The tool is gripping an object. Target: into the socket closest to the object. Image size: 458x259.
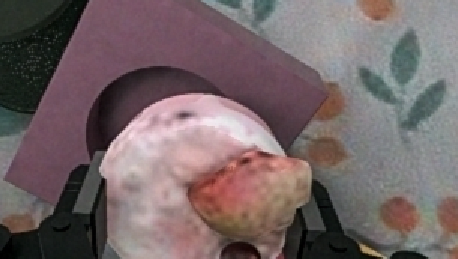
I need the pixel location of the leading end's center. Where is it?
(198, 170)
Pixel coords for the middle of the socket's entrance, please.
(163, 142)
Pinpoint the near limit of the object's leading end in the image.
(214, 94)
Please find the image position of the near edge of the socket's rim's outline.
(176, 67)
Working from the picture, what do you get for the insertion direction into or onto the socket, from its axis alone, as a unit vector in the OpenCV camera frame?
[0.09, -0.44, 0.90]
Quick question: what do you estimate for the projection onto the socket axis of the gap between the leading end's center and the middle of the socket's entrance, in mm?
34.8 mm
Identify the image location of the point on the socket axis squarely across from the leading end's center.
(152, 183)
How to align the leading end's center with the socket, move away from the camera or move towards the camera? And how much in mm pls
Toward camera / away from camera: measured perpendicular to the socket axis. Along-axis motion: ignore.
Away, 8.9 mm
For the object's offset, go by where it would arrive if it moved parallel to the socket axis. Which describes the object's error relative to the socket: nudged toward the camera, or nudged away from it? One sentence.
It's nudged toward the camera.
